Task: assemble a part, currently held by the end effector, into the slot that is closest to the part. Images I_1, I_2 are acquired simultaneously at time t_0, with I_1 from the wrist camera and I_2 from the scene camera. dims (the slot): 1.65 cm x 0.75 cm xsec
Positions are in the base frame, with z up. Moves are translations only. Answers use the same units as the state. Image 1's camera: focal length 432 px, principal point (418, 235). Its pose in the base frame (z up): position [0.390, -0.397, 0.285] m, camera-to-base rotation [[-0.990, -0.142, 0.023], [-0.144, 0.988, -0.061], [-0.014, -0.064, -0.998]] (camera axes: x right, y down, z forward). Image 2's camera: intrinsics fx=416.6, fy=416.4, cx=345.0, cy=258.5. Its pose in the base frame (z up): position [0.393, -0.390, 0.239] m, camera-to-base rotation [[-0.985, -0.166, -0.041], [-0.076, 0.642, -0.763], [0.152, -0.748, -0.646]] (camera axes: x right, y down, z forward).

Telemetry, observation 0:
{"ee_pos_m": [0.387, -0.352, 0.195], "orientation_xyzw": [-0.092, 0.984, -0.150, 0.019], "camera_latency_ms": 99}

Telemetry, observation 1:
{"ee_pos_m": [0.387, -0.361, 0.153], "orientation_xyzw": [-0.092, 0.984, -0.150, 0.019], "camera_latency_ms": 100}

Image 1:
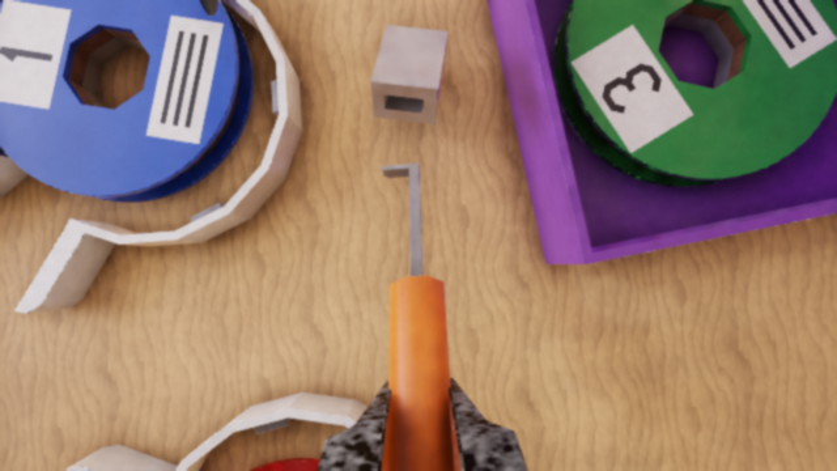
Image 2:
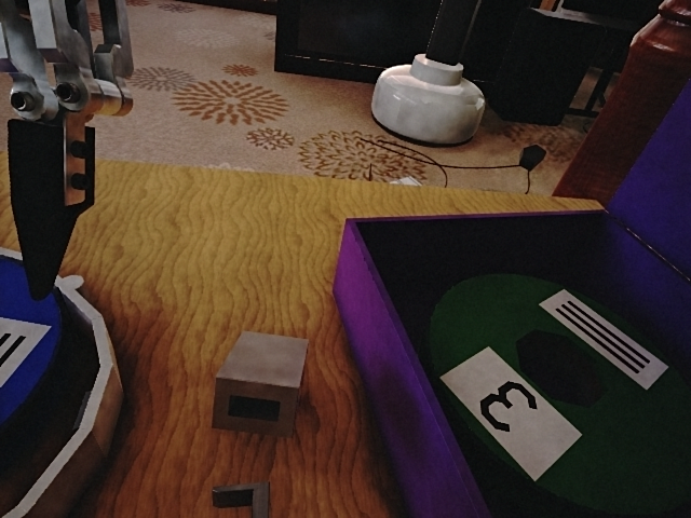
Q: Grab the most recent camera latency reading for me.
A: 100 ms
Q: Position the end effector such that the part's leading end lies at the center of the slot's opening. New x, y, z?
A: [0.391, -0.391, 0.140]
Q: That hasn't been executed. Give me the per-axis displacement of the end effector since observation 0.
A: [0.000, -0.009, -0.042]
